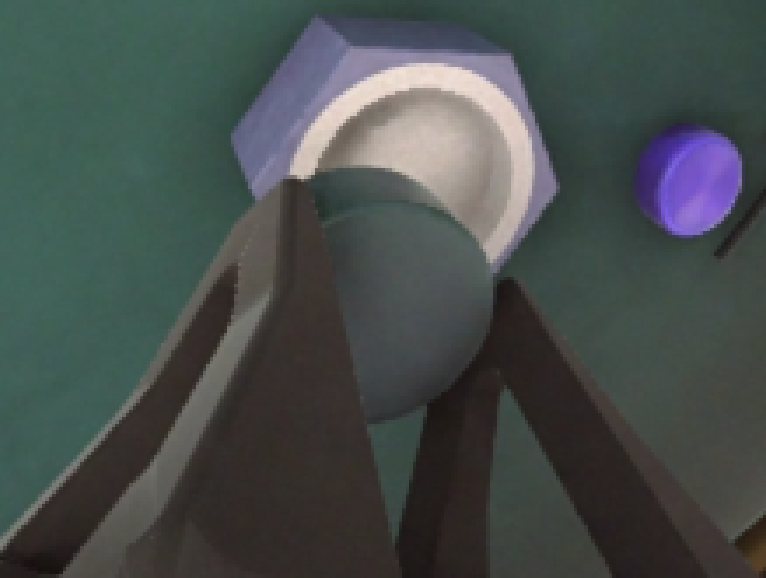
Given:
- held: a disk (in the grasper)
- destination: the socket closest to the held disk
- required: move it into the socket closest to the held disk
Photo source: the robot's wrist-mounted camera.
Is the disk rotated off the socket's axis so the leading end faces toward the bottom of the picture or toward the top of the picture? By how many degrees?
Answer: 1 deg down
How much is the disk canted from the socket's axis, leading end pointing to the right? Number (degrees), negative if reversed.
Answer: -1
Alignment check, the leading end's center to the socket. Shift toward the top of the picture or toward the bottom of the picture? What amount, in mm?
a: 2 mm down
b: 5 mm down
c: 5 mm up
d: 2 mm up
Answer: c
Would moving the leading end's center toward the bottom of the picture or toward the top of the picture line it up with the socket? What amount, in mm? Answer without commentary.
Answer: 5 mm up
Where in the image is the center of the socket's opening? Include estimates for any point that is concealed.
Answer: (415, 190)
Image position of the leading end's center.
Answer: (347, 277)
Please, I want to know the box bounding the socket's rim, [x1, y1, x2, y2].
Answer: [310, 88, 512, 285]
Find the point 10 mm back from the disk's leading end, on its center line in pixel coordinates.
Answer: (364, 307)
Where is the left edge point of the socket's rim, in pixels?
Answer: (310, 200)
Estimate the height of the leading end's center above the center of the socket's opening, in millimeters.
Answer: 21
